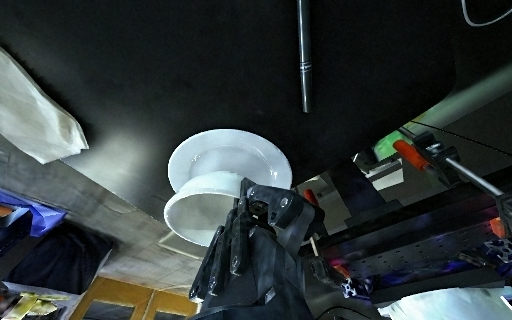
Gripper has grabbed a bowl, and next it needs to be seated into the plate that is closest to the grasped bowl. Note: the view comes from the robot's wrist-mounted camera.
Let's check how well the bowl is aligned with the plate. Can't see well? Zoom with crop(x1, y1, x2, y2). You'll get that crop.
crop(90, 60, 300, 270)
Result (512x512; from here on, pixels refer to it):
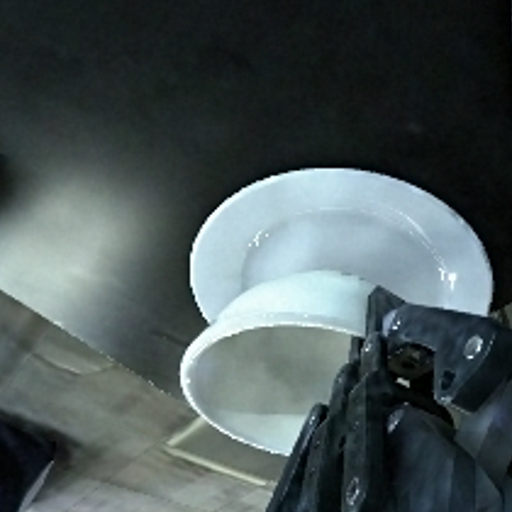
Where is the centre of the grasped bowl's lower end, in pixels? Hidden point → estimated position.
(333, 311)
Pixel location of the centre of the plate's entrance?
(345, 303)
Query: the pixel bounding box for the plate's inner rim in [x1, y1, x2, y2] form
[200, 181, 484, 382]
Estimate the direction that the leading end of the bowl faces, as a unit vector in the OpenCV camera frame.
[0.02, -0.62, 0.79]
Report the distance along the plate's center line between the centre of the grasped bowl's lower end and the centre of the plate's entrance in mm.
6 mm
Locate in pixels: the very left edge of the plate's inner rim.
(199, 285)
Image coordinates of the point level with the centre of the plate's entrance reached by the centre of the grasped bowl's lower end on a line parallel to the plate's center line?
(334, 304)
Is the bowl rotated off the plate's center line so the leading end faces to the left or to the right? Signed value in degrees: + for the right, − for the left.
2
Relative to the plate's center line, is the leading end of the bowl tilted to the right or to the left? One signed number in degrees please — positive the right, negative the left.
2
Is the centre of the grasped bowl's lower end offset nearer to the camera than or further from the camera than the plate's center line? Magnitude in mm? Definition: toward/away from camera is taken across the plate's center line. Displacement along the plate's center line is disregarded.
Can't tell exactly from this view: probably between 4 mm nearer and 6 mm further. A closer look or another angle would help.
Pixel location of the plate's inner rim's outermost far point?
(332, 382)
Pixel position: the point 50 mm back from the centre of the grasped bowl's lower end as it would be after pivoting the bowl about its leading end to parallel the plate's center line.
(321, 380)
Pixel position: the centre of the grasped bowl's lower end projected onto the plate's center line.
(344, 310)
